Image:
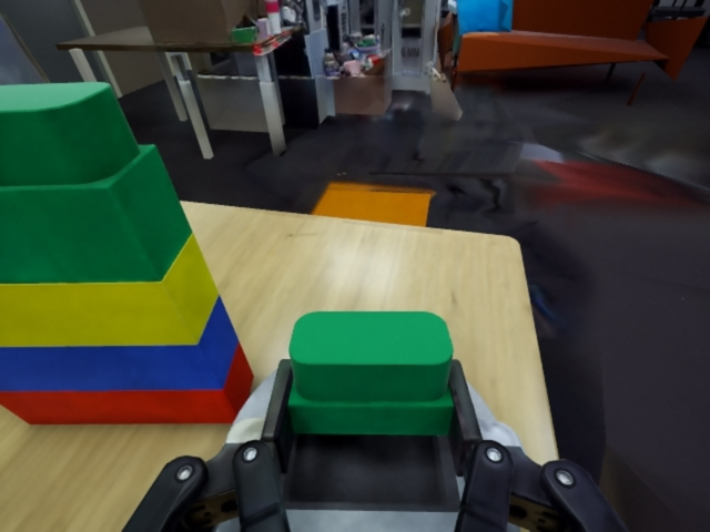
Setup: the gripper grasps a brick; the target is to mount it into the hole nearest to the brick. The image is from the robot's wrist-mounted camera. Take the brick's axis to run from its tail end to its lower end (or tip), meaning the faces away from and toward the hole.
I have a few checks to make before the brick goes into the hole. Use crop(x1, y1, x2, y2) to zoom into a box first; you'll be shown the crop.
crop(130, 202, 460, 532)
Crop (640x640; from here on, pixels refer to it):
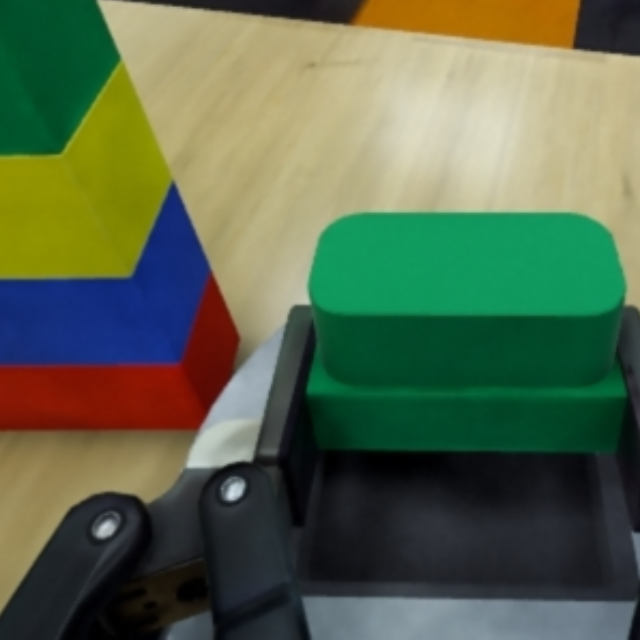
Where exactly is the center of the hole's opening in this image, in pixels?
[453, 493]
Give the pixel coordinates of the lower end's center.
[465, 385]
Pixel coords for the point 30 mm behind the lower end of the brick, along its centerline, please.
[465, 292]
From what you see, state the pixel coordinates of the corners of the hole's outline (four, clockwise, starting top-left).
[318, 417], [590, 419], [615, 586], [293, 580]
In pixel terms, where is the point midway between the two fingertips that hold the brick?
[465, 325]
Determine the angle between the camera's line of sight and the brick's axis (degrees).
36 degrees
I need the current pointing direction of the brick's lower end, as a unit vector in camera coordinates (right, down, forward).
[0.03, 0.84, 0.54]
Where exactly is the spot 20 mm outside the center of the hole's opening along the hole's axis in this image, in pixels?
[451, 455]
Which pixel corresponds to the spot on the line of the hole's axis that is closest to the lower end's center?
[452, 464]
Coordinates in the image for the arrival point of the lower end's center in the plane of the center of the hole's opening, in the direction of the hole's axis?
[465, 417]
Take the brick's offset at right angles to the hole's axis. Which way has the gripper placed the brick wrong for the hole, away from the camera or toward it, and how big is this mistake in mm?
Away from the camera, 17.1 mm.
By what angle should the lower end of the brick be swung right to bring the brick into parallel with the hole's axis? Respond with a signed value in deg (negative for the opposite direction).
0
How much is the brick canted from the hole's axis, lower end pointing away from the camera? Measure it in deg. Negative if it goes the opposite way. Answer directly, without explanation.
-9
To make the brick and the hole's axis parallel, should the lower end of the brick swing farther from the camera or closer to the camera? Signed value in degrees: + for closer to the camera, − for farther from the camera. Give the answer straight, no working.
-9
